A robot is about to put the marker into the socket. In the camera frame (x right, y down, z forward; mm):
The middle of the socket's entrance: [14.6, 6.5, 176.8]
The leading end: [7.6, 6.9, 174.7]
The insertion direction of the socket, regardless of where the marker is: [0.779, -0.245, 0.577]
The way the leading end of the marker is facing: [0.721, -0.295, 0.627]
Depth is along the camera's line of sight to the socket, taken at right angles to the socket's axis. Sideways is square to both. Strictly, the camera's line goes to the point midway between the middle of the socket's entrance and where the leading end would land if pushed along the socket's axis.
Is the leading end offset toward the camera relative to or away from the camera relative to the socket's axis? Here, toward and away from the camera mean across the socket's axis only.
Away
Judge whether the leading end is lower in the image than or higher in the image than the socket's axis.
Higher
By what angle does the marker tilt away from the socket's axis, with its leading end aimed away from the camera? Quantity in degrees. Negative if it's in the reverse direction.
+3
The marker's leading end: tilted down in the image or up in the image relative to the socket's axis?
Up
